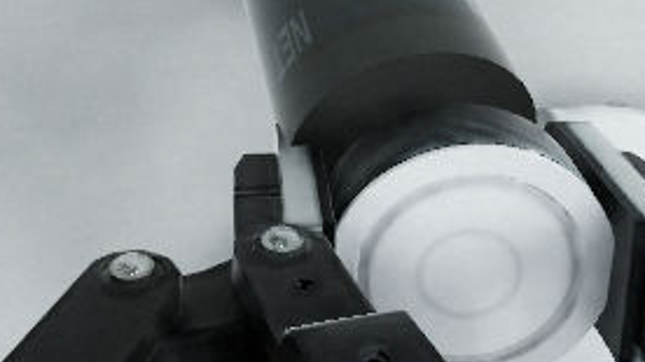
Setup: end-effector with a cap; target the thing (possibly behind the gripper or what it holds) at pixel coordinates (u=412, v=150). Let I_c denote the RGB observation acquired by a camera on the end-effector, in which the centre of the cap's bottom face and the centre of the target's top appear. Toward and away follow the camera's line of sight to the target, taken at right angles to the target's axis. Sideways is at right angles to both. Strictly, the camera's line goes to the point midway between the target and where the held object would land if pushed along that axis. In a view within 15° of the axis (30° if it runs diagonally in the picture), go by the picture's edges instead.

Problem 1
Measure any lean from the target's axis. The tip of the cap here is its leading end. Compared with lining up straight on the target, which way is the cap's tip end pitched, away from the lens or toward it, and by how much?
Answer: Away from the lens, 18°

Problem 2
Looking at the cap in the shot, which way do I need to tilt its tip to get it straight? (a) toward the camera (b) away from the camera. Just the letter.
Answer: a

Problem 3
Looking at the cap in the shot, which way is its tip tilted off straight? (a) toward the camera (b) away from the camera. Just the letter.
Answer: b

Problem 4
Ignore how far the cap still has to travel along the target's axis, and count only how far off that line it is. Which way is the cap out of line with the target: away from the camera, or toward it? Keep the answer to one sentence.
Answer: It is out of line away from the camera.

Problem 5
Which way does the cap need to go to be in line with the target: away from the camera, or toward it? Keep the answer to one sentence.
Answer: It needs to go toward the camera.

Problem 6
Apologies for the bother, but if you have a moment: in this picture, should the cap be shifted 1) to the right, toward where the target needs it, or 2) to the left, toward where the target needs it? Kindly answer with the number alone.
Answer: 2

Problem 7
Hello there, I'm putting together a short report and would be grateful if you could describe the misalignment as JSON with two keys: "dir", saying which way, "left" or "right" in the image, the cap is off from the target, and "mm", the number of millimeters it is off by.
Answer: {"dir": "right", "mm": 1}

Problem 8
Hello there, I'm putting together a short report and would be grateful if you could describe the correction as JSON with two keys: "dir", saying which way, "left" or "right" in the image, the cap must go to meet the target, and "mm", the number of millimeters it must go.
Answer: {"dir": "left", "mm": 1}
